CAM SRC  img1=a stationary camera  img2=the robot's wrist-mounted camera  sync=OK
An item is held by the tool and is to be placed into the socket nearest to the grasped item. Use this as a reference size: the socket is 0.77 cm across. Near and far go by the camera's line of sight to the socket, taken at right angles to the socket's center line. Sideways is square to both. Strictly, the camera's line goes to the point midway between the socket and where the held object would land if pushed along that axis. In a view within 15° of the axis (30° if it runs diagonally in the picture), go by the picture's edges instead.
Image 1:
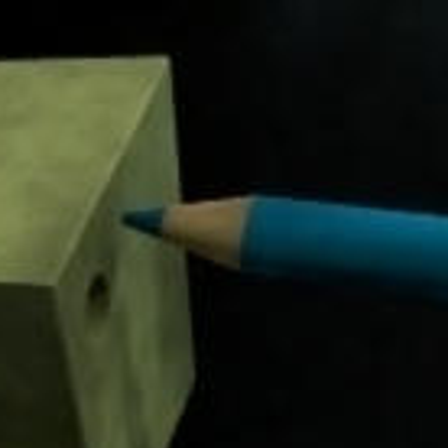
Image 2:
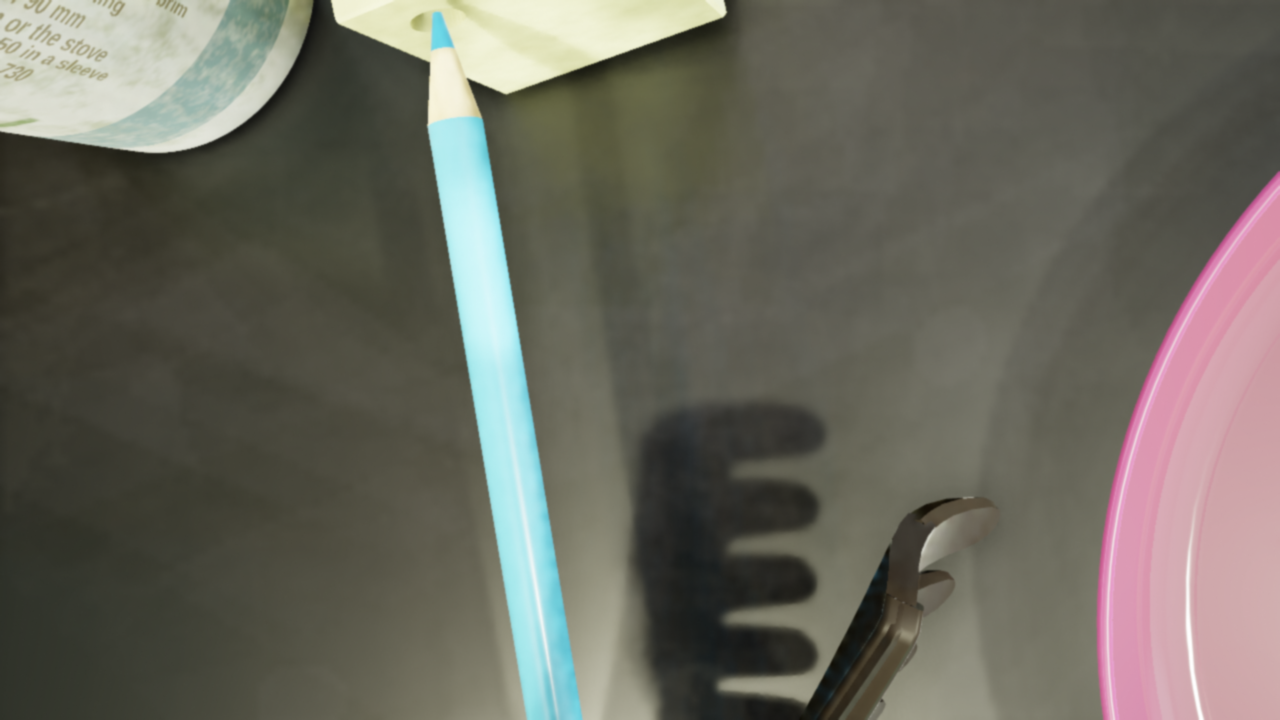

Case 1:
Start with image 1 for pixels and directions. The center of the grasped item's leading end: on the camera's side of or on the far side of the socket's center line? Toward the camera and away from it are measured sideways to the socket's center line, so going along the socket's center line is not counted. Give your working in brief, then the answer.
Image 1: leading end at [121, 218], socket at [97, 309]
Image 2: leading end at [436, 11], socket at [437, 20]
Let g be the gap along the axis, d the offset away from image 1's camera, and s the offset downward in image 1
s ≈ -9.2 mm
In image 1 it looks 1.8 mm out along the axis: 0.94 g + 0.34 d + 0.01 s = 1.8
In image 2 it looks 0.1 mm across the axis (right is positive): 0.99 d - 0.16 s = 0.1
Solving: g = 2.5 mm, d = -1.4 mm
Final answer: Camera's side
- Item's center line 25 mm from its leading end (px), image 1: [351, 247]
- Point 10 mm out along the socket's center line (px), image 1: [181, 314]
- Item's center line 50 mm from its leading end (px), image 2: [500, 394]
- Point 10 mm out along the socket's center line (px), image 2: [452, 90]
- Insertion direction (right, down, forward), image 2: [-0.22, -0.98, 0.05]
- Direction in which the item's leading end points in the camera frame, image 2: [-0.16, -0.99, -0.02]
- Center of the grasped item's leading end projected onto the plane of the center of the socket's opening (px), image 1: [99, 217]
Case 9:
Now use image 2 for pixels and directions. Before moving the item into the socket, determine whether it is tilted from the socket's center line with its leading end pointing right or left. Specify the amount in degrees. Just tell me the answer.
Right, 3°
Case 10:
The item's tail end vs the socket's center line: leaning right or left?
Left
